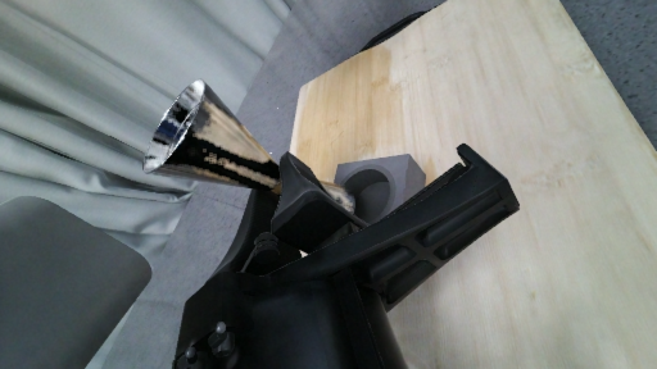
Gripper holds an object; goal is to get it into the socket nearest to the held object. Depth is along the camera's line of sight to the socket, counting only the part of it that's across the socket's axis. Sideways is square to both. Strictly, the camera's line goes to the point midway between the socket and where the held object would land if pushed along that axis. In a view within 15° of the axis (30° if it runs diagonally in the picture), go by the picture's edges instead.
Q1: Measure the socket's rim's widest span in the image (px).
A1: 60

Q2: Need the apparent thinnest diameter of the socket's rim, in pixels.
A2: 47

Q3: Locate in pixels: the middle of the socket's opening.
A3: (362, 195)

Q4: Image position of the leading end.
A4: (330, 210)

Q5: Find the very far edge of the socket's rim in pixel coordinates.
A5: (343, 184)

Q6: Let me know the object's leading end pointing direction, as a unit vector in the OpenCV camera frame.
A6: [0.61, 0.39, 0.69]

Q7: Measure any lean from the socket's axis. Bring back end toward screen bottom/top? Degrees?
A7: Toward screen top, 2°

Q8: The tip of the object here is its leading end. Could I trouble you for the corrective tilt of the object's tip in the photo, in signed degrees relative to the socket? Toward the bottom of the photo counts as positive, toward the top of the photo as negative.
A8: +2°

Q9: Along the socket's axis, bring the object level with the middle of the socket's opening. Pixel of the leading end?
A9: (336, 213)

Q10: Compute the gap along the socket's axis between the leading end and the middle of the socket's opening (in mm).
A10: 6.8

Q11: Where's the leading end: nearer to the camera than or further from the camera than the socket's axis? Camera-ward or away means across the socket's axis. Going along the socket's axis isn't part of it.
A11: Further
